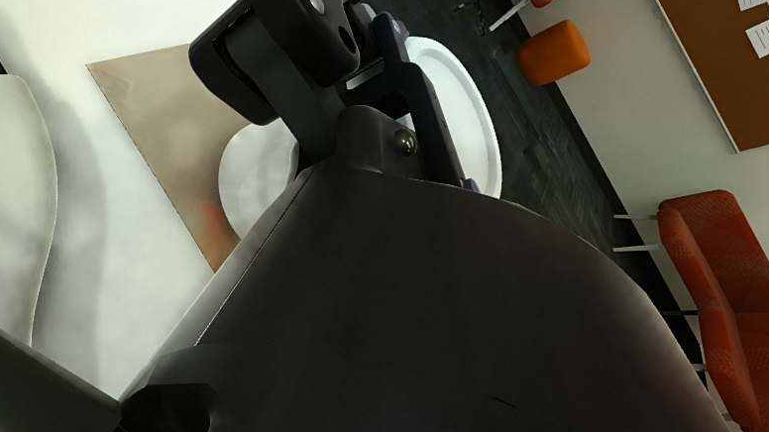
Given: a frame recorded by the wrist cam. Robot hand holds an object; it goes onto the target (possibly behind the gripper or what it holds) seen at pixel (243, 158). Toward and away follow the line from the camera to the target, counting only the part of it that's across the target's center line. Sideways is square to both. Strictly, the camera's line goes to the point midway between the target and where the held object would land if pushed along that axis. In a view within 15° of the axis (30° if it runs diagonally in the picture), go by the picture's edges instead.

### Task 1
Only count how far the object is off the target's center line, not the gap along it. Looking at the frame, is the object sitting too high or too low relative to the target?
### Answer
Too low
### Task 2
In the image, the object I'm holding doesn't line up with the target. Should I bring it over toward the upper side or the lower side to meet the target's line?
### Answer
upper
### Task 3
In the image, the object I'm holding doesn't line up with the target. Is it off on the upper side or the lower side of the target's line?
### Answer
lower
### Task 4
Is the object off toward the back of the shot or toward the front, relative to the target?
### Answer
Toward the back
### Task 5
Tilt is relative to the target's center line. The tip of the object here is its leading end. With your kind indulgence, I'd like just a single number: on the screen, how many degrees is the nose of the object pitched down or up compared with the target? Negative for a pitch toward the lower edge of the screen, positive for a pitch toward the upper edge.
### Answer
+3°
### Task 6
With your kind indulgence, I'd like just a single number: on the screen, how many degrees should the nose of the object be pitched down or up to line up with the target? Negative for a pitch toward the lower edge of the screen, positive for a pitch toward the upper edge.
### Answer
-3°
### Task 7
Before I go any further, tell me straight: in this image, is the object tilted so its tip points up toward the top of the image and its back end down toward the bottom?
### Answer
Yes
